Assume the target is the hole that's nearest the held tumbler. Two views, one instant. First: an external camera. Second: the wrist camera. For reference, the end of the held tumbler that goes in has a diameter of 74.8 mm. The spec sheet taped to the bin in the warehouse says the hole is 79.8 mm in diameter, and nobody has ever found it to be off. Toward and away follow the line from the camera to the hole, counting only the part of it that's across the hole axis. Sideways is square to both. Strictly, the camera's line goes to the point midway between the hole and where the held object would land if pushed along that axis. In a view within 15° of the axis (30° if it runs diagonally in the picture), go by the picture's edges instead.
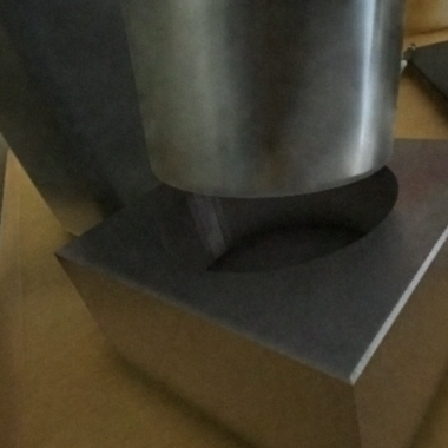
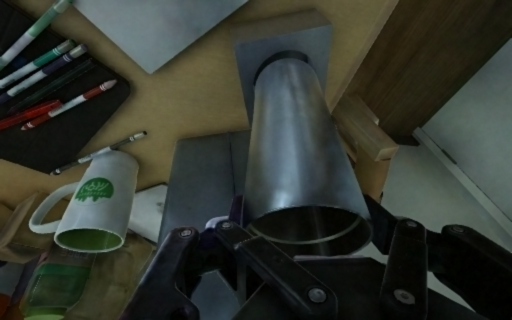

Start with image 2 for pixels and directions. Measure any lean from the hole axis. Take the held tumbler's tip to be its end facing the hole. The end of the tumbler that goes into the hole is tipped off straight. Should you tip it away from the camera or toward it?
toward
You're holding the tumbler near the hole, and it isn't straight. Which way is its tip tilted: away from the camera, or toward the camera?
away
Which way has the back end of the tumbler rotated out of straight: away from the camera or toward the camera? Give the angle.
Toward the camera, 7°
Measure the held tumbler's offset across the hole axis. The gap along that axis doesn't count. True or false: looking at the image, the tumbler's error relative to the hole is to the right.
False
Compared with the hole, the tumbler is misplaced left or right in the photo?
Left
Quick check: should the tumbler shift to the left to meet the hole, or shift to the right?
It should shift to the right.
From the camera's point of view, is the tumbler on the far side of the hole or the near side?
The near side
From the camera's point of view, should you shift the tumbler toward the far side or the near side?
The far side
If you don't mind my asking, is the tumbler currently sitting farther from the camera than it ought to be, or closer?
closer
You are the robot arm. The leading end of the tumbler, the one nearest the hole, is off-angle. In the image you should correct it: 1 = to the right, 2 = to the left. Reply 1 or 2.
2
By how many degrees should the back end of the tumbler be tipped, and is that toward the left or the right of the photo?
8°, toward the right.
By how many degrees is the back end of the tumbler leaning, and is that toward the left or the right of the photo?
8°, toward the left.
